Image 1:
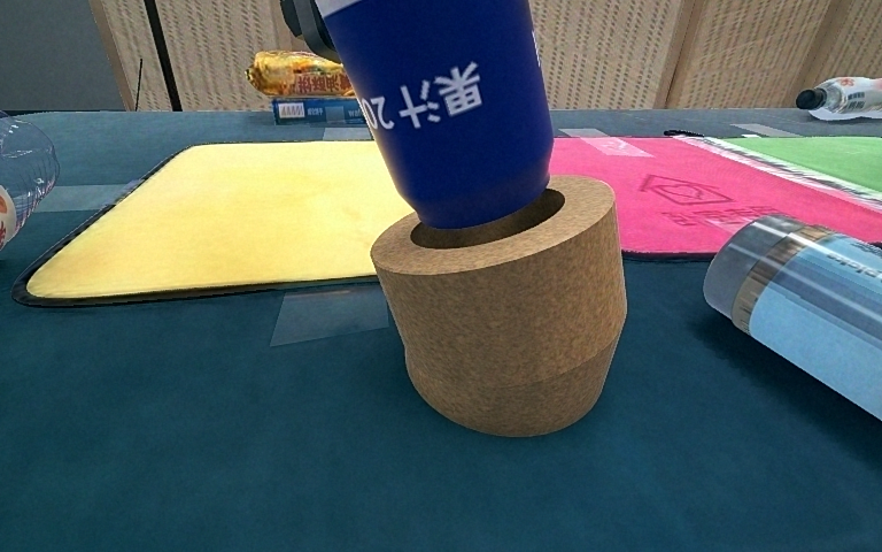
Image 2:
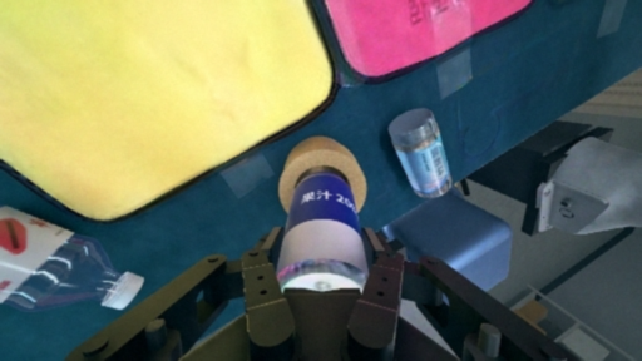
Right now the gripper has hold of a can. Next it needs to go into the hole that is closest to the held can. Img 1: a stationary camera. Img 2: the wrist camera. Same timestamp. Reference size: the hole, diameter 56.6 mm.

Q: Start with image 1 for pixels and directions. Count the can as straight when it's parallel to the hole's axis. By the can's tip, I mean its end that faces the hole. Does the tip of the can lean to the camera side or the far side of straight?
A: It leans to the far side, by 9°.

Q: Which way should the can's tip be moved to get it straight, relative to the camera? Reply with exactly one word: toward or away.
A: toward

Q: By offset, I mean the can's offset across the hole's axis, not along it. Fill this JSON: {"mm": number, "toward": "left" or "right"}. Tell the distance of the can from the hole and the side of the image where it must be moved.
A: {"mm": 0.7, "toward": "left"}

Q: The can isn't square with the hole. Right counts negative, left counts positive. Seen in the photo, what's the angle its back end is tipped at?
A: 3°

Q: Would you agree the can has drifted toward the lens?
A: No
